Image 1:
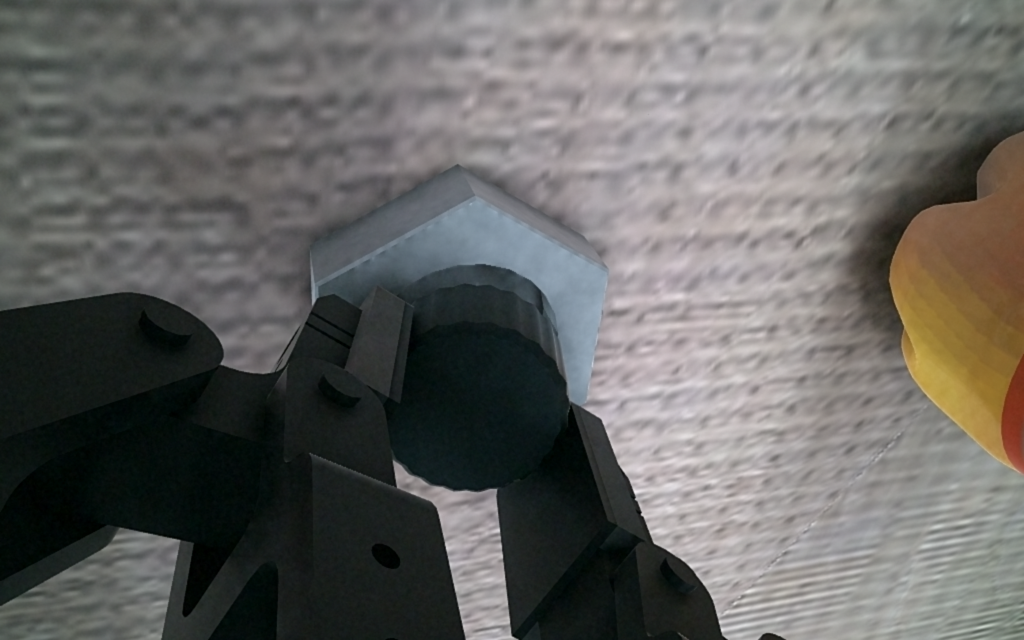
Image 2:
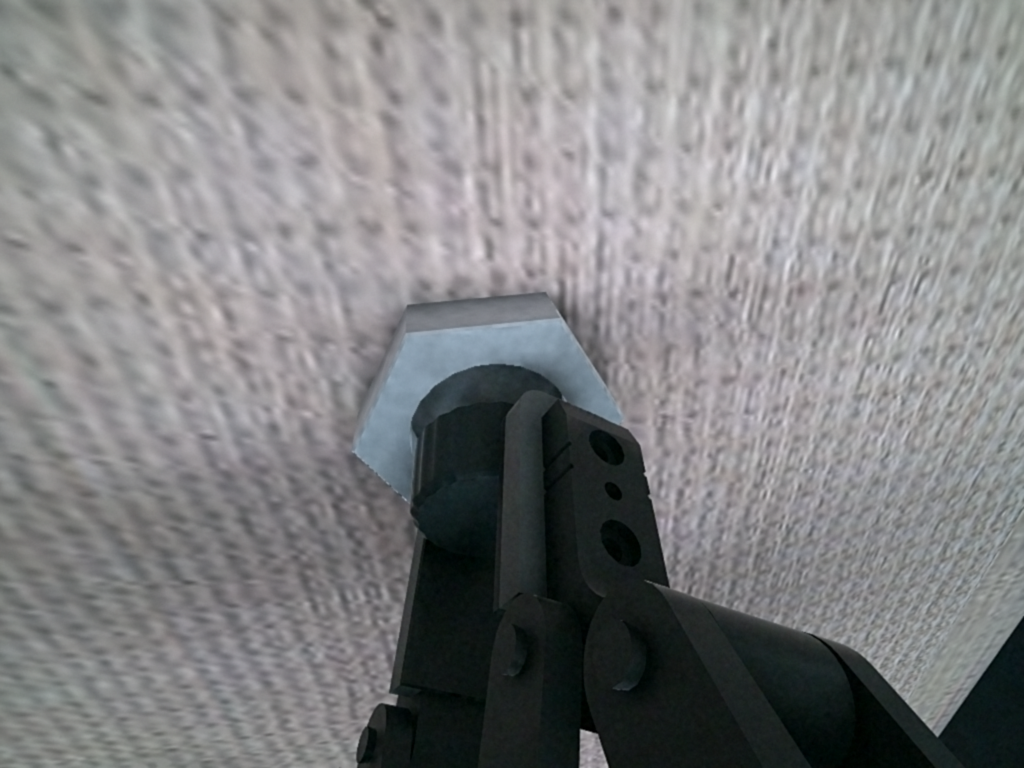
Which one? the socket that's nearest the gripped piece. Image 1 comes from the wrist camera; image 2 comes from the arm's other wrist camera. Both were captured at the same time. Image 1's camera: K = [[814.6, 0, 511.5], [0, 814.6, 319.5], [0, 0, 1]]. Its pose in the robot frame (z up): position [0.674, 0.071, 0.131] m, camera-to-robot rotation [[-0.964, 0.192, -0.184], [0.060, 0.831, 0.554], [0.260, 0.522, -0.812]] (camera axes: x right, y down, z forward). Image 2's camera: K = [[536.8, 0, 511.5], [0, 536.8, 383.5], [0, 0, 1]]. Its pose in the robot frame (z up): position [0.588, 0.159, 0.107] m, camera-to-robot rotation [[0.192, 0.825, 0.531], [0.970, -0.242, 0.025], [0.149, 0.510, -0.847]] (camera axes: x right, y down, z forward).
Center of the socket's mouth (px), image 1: x=464, y=350
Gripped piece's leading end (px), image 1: x=471, y=368
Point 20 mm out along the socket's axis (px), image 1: x=491, y=420
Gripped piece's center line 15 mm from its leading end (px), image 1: x=471, y=415
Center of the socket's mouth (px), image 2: x=492, y=435
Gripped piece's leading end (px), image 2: x=493, y=454
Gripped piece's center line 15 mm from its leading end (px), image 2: x=494, y=520
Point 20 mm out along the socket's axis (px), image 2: x=505, y=500
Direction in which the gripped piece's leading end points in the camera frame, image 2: [-0.04, -0.70, 0.71]
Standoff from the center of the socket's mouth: 6.3 mm
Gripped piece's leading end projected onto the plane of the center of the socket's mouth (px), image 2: x=489, y=436
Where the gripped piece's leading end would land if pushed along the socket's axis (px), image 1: x=464, y=348
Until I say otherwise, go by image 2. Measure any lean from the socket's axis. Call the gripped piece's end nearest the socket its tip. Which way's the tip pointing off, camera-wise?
Toward the camera.
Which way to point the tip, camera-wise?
Away from the camera.
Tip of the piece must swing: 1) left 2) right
1
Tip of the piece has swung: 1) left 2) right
2
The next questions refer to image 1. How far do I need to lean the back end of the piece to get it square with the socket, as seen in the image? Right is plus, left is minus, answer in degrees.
10°
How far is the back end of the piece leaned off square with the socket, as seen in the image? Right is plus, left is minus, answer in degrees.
-10°
